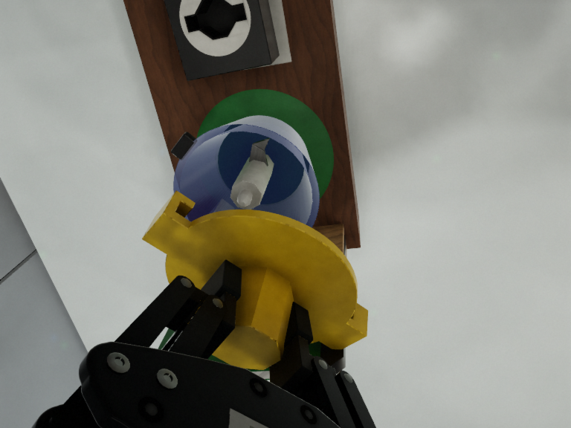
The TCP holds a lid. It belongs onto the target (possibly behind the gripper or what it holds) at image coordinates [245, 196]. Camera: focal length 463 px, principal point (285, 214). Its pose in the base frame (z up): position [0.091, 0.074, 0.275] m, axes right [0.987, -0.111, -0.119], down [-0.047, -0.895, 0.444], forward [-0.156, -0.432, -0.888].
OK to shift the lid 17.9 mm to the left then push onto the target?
Not yet. Swing the lid's back end 15 degrees nearer to the camera, pivoting on its leading end. Then make that move, and slide it straight on.

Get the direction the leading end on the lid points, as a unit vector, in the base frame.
[0.09, 0.24, -0.97]

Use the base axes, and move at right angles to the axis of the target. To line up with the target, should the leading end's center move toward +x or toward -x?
-x

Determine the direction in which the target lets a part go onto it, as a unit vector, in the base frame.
[0.00, 0.00, -1.00]

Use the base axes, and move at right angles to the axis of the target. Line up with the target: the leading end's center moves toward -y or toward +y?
+y

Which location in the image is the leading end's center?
(266, 264)

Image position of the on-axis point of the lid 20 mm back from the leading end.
(254, 307)

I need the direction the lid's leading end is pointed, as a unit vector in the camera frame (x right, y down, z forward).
[0.17, -0.65, 0.74]

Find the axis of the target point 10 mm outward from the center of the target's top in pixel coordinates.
(240, 206)

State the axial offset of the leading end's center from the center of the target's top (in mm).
44.2 mm

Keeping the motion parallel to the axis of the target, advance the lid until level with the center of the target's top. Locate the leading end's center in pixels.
(281, 212)
